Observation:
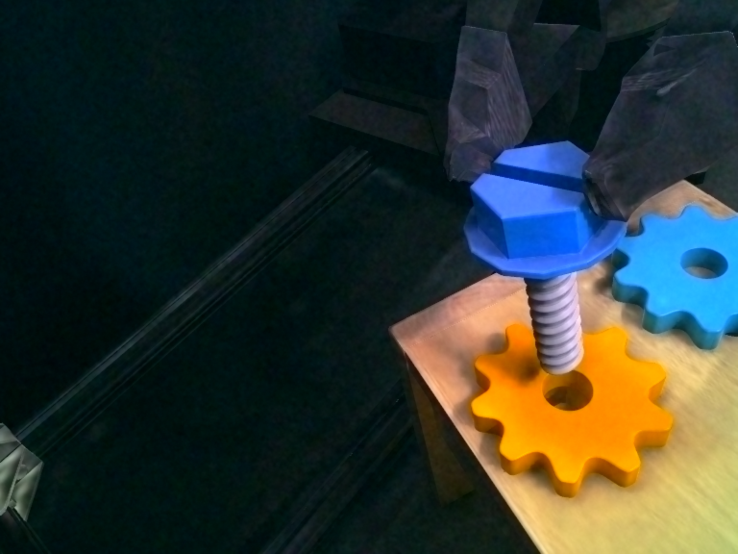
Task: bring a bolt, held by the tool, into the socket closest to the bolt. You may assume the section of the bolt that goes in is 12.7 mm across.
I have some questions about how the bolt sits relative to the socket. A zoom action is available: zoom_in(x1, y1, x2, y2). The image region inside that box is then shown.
zoom_in(450, 200, 670, 420)
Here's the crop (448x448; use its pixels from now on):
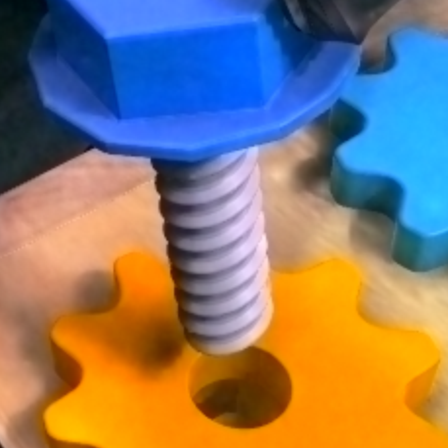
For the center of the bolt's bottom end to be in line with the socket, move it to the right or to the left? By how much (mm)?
right, 2.3 mm
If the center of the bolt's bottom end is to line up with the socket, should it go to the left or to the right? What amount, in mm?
right, 2.3 mm
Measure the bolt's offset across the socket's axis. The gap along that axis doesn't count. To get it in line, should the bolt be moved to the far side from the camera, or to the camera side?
To the camera side, 0.7 mm.
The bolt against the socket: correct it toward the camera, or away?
toward the camera
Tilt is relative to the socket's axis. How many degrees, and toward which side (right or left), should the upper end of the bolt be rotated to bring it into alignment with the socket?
6° to the right
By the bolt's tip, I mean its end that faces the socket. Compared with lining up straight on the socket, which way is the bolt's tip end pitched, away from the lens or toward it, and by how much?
Toward the lens, 3°
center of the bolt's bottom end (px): [224, 326]
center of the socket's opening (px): [238, 384]
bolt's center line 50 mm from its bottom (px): [183, 30]
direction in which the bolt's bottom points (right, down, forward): [0.29, 0.71, 0.64]
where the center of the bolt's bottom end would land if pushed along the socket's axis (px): [221, 378]
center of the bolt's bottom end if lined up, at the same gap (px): [242, 332]
